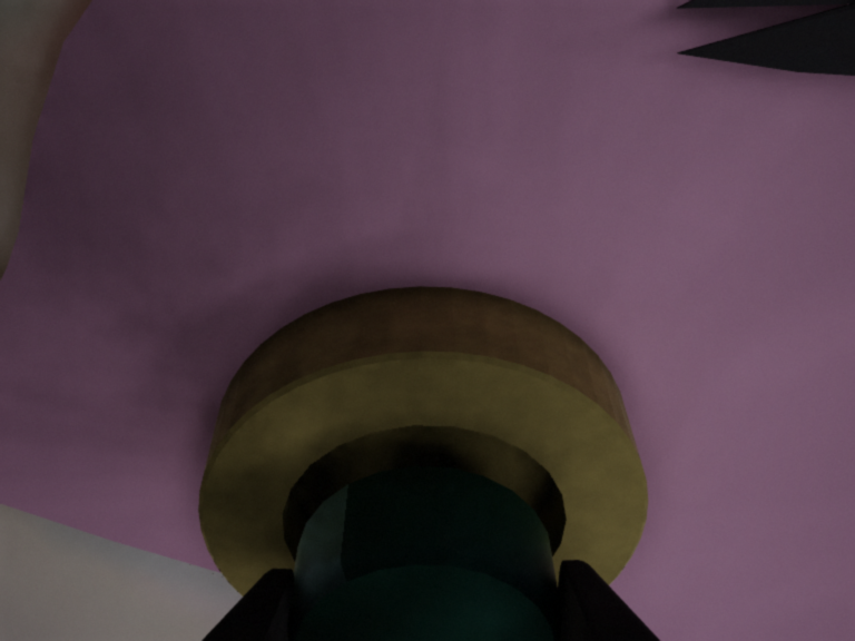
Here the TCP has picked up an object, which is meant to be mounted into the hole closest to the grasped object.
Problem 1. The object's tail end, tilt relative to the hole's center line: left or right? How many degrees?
1 degree left
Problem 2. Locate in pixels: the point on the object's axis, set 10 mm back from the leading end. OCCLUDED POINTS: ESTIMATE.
(424, 624)
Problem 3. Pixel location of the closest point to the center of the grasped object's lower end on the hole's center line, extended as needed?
(425, 543)
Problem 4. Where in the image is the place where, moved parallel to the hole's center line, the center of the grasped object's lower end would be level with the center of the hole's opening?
(424, 549)
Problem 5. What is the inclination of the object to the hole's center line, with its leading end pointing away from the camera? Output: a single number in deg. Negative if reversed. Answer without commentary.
5
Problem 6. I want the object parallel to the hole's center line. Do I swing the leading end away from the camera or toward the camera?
Toward
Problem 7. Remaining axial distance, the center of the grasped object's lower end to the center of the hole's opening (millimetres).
2.5 mm
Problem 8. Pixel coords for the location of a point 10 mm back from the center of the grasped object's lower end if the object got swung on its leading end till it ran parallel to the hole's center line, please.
(426, 628)
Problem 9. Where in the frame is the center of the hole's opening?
(424, 528)
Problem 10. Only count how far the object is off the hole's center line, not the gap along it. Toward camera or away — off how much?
4.1 mm away from the camera.
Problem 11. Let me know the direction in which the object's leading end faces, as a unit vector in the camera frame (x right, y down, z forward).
[-0.01, -0.52, 0.85]
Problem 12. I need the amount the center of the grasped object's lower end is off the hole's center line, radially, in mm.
4.1
